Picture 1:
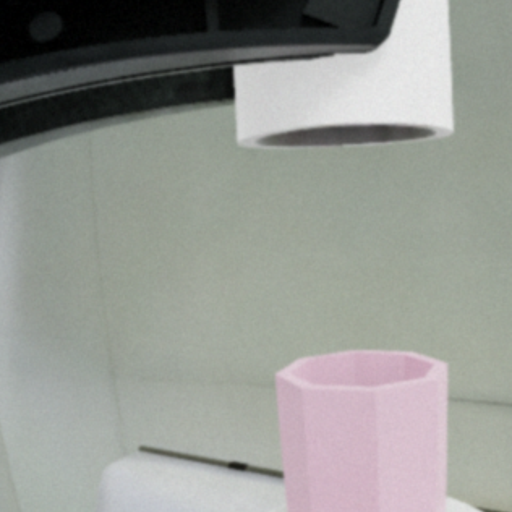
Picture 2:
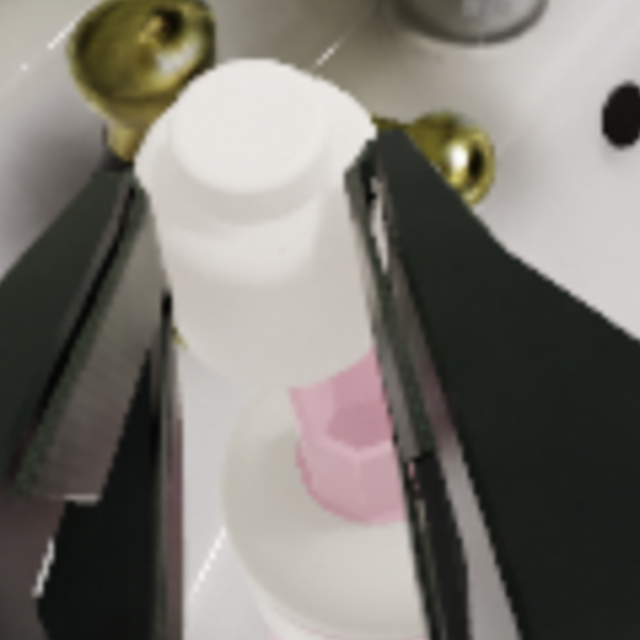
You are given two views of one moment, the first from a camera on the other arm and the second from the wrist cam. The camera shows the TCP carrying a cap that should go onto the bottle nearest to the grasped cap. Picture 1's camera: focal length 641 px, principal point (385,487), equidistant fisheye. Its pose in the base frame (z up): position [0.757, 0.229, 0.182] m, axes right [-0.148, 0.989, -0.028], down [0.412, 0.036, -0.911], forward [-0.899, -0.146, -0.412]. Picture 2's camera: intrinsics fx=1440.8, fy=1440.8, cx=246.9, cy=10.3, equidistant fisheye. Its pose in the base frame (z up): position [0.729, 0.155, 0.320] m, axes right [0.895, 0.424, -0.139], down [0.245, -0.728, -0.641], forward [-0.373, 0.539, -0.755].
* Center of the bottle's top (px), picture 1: (361,367)
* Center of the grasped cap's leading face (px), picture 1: (345,136)
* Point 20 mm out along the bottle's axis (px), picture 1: (354,179)
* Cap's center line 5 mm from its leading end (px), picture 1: (343,93)
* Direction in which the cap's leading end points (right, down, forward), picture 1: [0.04, 0.90, 0.43]
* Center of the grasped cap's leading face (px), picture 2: (283,284)
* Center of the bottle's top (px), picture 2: (364,390)
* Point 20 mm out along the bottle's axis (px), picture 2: (350,310)
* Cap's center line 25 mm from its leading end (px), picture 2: (253,150)
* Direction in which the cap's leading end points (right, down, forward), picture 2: [0.13, 0.63, 0.77]
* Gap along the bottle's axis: 25.3 mm
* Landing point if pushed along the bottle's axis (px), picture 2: (308,388)
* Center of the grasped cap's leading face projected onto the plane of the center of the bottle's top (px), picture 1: (353,354)

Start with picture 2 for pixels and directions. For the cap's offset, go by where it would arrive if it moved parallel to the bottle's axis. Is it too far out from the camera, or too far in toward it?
Too far out from the camera, 1.8 mm.

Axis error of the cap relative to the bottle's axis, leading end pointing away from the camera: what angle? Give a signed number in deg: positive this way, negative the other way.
1

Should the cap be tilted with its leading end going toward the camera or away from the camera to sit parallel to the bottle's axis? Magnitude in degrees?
Toward, 1 degree

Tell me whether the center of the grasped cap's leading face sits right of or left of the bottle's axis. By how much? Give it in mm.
Left, 6.3 mm

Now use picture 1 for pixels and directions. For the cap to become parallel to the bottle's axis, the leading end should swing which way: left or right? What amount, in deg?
Left, 1 degree

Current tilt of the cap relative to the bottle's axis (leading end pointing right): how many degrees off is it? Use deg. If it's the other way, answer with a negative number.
1
